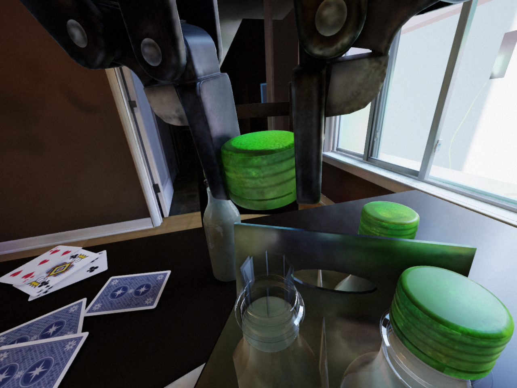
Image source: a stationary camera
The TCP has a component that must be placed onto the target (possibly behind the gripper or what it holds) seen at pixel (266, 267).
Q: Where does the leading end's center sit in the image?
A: (266, 189)

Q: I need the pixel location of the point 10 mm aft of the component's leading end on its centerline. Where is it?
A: (263, 163)

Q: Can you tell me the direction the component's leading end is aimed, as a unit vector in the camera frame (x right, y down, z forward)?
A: [0.12, 0.86, 0.50]

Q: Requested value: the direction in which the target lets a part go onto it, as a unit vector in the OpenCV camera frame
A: [0.07, 0.92, 0.39]

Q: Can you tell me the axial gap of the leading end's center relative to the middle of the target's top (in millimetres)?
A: 29.9

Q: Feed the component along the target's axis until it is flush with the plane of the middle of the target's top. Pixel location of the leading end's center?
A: (269, 257)

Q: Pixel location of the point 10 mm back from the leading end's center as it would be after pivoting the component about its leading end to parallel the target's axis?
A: (264, 161)

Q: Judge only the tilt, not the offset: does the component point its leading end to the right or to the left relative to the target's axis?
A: right

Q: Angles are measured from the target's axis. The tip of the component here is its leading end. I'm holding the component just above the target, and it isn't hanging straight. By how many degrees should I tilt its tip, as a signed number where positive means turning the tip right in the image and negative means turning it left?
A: -3.3°

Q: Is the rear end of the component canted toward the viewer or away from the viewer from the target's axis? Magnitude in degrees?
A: 6.9° toward

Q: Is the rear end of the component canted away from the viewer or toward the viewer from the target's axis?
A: toward

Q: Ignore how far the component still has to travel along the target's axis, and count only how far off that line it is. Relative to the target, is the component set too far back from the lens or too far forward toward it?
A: Too far back from the lens, 5.8 mm.
